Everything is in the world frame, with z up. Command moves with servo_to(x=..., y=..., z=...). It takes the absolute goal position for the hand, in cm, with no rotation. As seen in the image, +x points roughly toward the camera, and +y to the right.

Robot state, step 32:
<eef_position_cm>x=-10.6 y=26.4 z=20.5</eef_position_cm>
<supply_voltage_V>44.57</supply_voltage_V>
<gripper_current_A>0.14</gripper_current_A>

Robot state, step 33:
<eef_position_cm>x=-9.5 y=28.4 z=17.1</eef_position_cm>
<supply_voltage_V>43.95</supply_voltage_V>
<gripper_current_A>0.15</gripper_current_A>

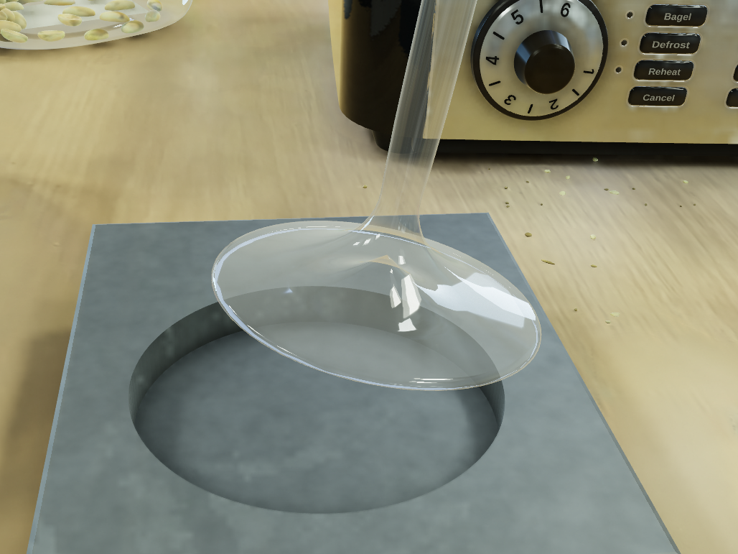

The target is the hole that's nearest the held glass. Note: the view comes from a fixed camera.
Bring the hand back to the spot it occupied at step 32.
servo_to(x=-10.6, y=26.4, z=20.5)
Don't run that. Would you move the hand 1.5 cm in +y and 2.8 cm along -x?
servo_to(x=-12.3, y=29.9, z=17.1)
